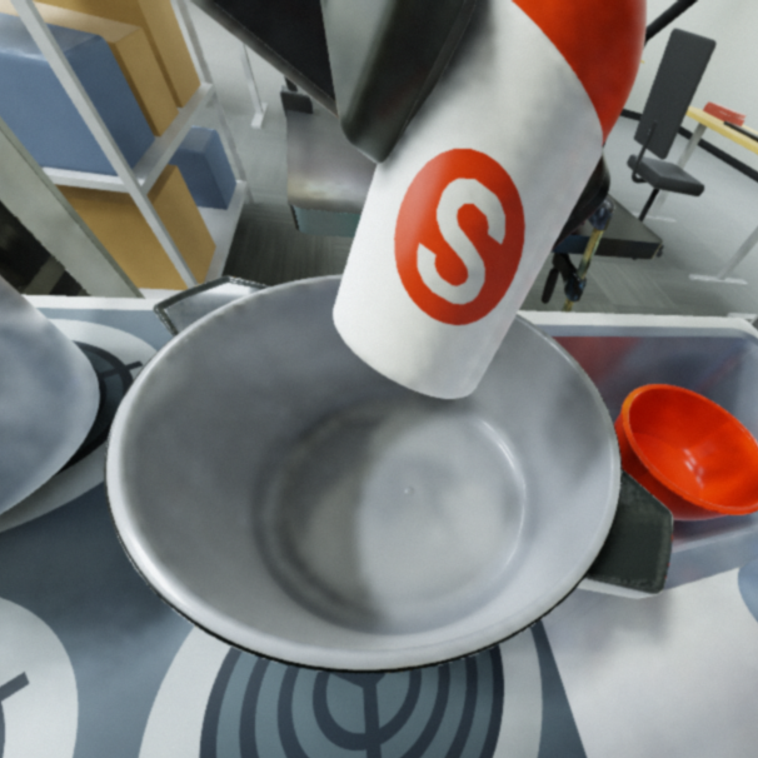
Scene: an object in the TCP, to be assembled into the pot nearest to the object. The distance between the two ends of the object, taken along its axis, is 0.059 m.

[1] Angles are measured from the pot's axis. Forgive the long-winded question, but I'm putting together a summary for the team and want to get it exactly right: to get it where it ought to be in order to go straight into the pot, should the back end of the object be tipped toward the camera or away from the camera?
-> Toward
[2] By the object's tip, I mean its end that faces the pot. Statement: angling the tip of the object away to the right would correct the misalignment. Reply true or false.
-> true
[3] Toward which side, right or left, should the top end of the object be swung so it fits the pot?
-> left
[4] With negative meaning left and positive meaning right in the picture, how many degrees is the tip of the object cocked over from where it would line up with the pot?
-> -22°
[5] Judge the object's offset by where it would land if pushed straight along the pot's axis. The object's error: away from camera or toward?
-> Away from the camera.
